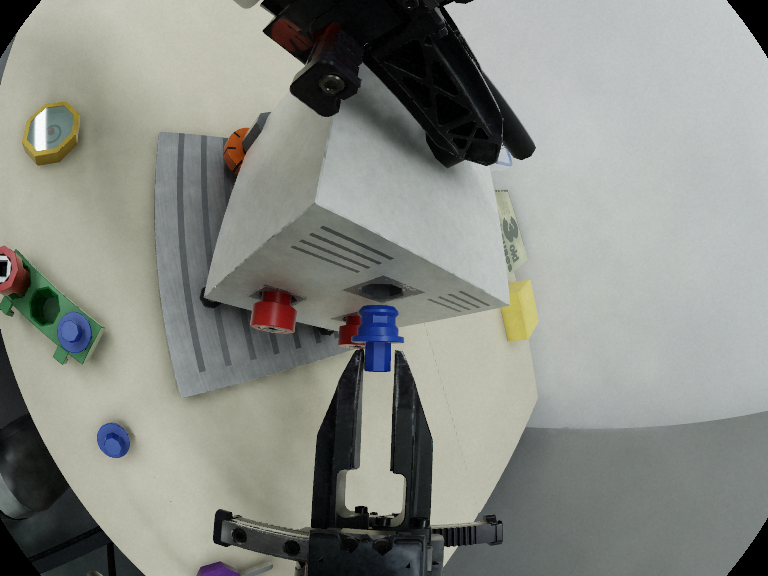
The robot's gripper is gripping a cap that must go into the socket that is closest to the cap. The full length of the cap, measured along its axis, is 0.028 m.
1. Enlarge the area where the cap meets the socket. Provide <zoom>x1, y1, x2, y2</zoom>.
<zoom>270, 230, 420, 380</zoom>
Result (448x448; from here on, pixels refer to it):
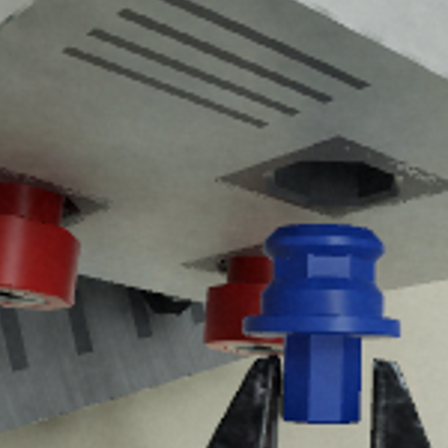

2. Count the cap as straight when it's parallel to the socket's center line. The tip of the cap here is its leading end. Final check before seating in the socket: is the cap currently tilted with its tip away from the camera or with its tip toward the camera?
It is tilted with its tip 7.4° toward the camera.

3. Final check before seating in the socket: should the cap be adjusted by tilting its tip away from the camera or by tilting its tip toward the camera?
It should be adjusted by tilting its tip 7.4° away from the camera.

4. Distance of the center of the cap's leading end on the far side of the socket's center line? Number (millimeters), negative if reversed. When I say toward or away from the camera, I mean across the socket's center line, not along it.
-2.0

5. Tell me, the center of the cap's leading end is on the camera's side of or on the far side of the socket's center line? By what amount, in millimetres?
Camera's side, 2.0 mm
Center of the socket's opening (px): (332, 183)
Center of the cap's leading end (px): (323, 231)
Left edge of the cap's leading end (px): (266, 230)
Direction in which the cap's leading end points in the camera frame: [0.02, -0.98, 0.21]
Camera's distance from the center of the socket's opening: 14.1 cm
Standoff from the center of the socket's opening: 8.3 mm
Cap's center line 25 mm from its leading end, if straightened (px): (317, 400)
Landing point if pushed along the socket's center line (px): (326, 178)
